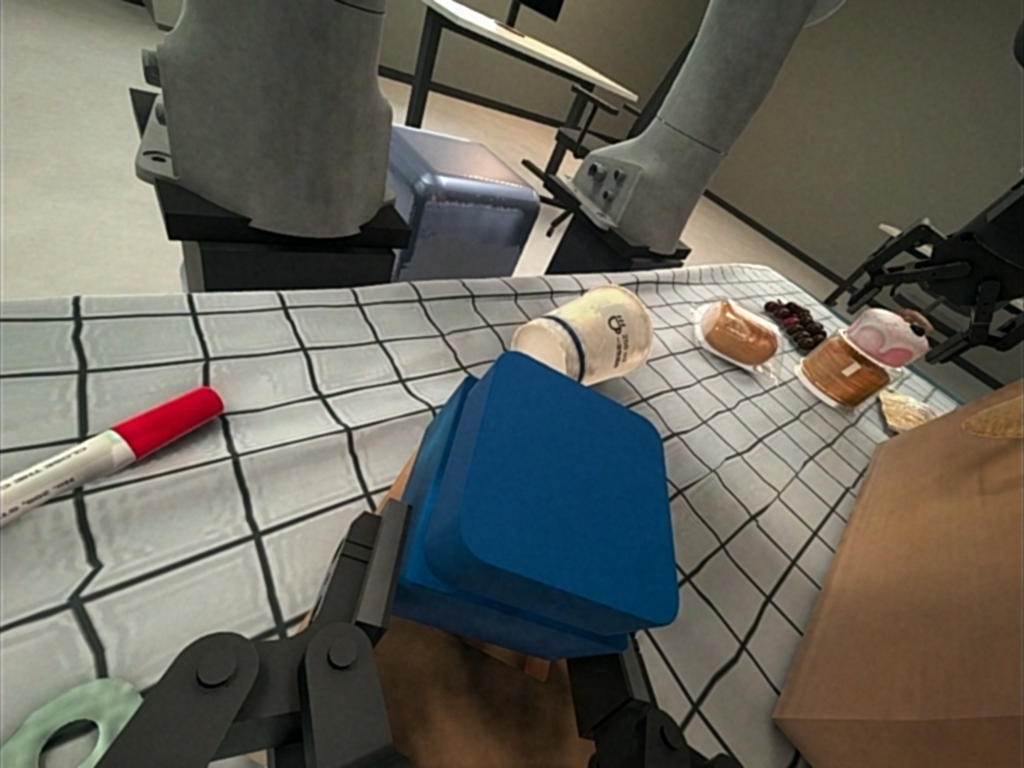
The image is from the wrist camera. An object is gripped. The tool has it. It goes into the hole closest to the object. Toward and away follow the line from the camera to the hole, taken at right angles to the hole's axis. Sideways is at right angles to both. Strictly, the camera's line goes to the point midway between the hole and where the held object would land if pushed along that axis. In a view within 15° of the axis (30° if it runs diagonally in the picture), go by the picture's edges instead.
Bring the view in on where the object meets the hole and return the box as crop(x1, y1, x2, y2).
crop(240, 318, 690, 768)
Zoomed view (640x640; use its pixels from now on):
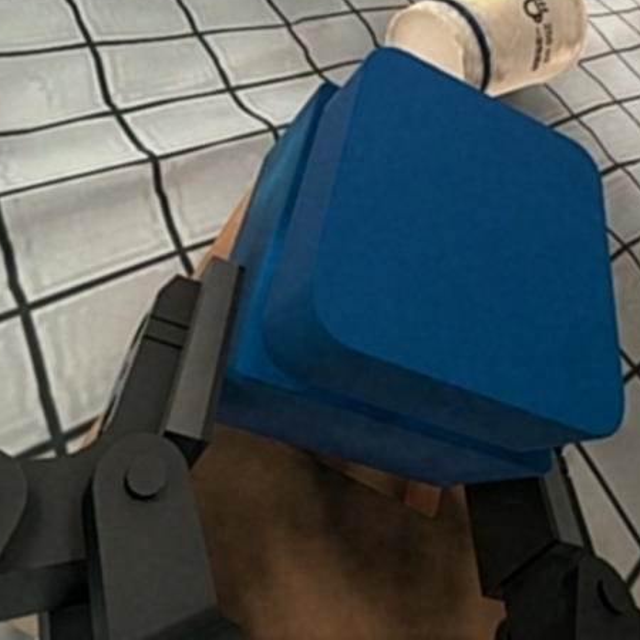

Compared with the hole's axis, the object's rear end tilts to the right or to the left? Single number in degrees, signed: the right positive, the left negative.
+12

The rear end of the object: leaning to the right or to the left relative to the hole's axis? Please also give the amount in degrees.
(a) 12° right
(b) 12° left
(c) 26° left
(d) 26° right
a

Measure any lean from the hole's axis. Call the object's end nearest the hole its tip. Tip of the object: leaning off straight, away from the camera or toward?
Away

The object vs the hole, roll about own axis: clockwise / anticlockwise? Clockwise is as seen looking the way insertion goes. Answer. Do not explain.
anticlockwise

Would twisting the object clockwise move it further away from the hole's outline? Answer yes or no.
No

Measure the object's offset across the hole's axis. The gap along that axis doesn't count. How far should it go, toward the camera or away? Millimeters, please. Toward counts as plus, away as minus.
-6 mm
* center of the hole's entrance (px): (354, 330)
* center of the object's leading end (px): (347, 306)
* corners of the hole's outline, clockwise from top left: (294, 191), (479, 285), (435, 519), (180, 391)
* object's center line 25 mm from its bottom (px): (398, 274)
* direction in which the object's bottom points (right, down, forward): [-0.49, 0.52, 0.70]

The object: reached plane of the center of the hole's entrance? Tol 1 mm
no
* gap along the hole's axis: 16 mm
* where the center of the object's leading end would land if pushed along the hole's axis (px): (327, 333)
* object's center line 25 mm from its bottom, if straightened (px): (384, 254)
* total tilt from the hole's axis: 12°
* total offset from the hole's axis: 8 mm
